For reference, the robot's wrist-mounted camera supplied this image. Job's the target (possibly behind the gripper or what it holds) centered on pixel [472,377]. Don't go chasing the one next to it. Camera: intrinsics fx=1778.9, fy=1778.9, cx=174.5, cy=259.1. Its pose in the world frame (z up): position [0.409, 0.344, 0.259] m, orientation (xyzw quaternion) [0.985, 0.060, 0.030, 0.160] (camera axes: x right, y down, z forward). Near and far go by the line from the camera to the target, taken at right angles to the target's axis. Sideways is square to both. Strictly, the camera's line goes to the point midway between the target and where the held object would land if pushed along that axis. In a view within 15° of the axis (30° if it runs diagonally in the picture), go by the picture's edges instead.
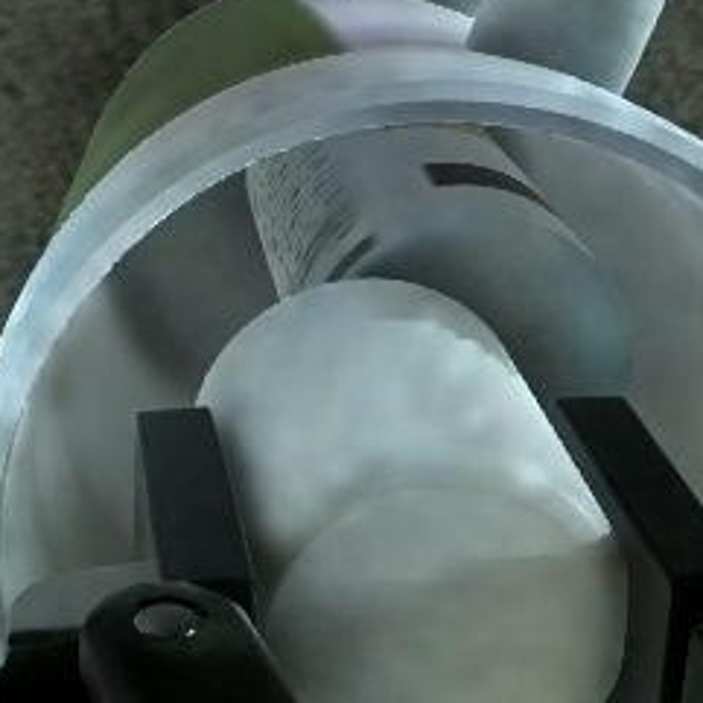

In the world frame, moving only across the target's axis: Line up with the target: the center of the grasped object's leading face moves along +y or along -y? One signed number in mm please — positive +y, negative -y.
5.6
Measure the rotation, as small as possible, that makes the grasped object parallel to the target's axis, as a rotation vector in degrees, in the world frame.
[-1, -2, 0]
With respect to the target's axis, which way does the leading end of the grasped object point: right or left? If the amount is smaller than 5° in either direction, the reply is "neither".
neither
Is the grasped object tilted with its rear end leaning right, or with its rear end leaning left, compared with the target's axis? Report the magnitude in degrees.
1° right
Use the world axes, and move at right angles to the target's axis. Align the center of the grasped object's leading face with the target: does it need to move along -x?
no
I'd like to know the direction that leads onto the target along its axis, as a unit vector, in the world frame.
[0.00, 0.00, -1.00]
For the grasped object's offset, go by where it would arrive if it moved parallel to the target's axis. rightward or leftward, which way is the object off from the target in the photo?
leftward
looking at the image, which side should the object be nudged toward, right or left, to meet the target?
right
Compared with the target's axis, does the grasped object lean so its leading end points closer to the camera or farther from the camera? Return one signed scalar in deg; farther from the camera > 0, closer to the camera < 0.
-1
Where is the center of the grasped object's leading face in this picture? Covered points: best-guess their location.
[356, 434]
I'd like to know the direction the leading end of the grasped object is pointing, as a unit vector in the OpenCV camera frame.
[-0.06, -0.33, 0.94]
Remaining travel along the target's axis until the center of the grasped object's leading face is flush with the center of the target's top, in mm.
4.8 mm
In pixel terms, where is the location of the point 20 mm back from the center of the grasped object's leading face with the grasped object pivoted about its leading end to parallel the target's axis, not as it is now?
[386, 523]
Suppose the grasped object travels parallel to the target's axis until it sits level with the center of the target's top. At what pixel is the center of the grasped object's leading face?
[350, 415]
